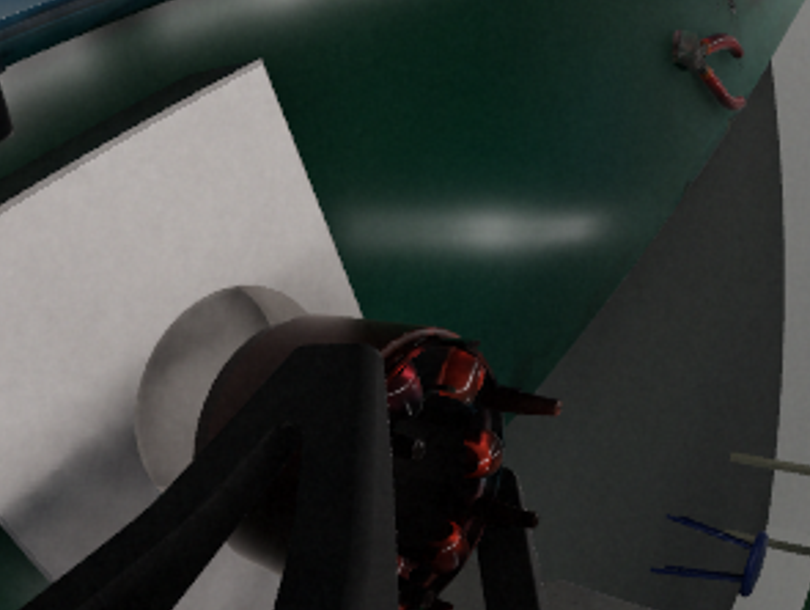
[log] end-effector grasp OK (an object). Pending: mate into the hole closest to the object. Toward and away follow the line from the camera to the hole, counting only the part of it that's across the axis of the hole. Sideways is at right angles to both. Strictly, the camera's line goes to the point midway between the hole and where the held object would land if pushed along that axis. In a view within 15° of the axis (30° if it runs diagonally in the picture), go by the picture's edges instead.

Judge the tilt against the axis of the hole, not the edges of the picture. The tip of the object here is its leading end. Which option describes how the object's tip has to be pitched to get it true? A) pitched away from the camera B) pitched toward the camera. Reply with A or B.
A
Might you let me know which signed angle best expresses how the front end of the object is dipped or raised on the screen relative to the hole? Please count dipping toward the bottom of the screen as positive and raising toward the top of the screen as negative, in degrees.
+4°
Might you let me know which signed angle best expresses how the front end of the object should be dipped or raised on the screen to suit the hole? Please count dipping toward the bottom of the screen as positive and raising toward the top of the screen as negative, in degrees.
-4°
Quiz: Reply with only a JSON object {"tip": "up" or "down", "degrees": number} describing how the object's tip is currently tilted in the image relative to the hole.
{"tip": "down", "degrees": 4}
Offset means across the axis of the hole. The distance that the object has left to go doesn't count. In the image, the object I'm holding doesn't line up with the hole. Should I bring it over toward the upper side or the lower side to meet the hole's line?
upper
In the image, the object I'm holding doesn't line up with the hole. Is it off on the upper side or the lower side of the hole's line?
lower
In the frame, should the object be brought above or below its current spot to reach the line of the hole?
Above
